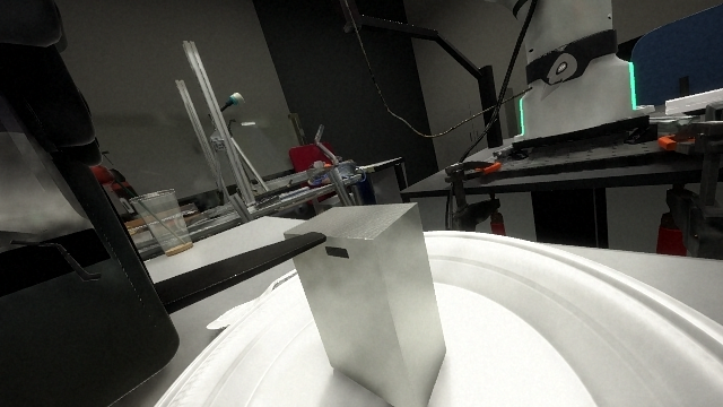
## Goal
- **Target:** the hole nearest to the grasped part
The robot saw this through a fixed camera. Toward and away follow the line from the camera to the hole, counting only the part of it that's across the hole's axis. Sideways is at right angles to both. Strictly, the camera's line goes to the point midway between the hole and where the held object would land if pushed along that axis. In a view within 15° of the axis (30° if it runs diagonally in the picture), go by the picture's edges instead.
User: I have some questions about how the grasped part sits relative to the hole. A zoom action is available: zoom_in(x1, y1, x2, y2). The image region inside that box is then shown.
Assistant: zoom_in(240, 170, 370, 300)
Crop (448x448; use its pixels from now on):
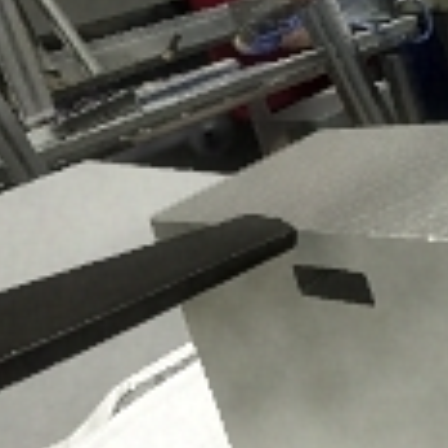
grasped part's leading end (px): (281, 225)
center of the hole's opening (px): (331, 284)
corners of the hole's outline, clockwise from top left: (290, 263), (365, 272), (375, 306), (300, 295)
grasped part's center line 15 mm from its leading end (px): (155, 276)
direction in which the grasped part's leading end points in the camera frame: [0.62, -0.19, 0.76]
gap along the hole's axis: 2 mm
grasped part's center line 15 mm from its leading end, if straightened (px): (162, 298)
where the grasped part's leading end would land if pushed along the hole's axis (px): (296, 216)
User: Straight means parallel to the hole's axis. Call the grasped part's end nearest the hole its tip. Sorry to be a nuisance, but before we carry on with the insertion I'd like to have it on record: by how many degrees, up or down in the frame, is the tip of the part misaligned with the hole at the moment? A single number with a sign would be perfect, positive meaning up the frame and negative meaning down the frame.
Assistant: -8°
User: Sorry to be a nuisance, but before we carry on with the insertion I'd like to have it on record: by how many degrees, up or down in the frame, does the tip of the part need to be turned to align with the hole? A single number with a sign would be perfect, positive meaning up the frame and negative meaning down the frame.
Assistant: +8°
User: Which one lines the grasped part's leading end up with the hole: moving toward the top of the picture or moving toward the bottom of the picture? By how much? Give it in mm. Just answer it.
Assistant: 8 mm down
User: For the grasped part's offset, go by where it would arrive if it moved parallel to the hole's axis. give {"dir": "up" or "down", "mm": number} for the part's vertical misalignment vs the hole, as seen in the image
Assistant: {"dir": "up", "mm": 8}
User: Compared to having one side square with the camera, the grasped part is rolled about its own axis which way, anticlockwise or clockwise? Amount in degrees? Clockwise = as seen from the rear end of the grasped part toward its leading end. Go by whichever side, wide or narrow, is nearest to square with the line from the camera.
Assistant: 27 degrees clockwise
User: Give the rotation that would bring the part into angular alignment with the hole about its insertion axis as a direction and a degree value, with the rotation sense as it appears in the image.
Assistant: anticlockwise 10 deg
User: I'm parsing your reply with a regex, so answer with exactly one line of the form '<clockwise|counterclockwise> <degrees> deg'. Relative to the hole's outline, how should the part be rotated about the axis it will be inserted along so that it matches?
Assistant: counterclockwise 10 deg
